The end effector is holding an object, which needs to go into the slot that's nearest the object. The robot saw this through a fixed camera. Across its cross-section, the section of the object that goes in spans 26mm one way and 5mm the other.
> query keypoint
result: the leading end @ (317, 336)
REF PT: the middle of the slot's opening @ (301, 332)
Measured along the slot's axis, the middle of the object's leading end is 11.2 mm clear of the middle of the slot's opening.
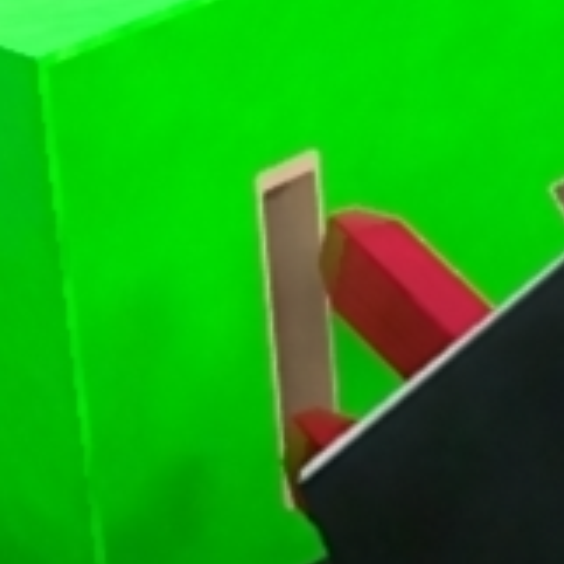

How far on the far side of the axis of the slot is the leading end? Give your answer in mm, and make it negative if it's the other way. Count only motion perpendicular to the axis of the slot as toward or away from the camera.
-11.0

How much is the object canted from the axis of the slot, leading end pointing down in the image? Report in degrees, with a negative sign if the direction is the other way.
-19.2

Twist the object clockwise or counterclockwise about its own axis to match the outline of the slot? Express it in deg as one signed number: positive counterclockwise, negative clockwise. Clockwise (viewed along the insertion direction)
3.1

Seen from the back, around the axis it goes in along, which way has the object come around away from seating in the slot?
Clockwise
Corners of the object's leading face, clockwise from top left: (321, 209), (361, 198), (312, 455), (274, 467)
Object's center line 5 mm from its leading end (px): (354, 374)
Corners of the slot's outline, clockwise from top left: (261, 192), (315, 167), (339, 464), (288, 492)
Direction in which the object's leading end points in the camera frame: [-0.65, -0.54, 0.54]
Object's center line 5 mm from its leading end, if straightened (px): (365, 354)
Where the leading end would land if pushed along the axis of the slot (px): (213, 297)
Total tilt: 19.2 deg
